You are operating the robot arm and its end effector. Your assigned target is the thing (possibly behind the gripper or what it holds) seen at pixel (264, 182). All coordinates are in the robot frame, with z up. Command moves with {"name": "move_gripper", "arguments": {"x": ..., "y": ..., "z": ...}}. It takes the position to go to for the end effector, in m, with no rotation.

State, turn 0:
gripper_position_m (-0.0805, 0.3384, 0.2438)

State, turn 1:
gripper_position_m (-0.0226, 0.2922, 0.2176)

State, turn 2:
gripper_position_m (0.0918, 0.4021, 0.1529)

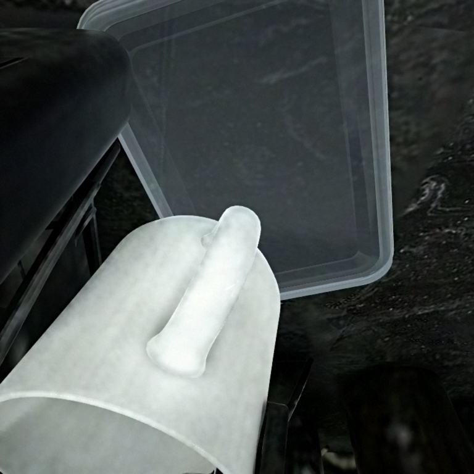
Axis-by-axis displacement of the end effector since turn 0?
(0.1723, 0.0637, -0.0909)

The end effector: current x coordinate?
0.0918

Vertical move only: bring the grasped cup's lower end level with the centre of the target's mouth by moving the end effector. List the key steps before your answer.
Now at (0.0918, 0.4021, 0.1529)
Move by (0.0000, 0.0000, -0.0758)
x: 0.0918 + 0.0000 = 0.0918
y: 0.4021 + 0.0000 = 0.4021
z: 0.1529 - 0.0758 = 0.0771
Answer: {"name": "move_gripper", "arguments": {"x": 0.0918, "y": 0.4021, "z": 0.0771}}

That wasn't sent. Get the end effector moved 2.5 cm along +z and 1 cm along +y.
{"name": "move_gripper", "arguments": {"x": 0.0918, "y": 0.4121, "z": 0.1779}}
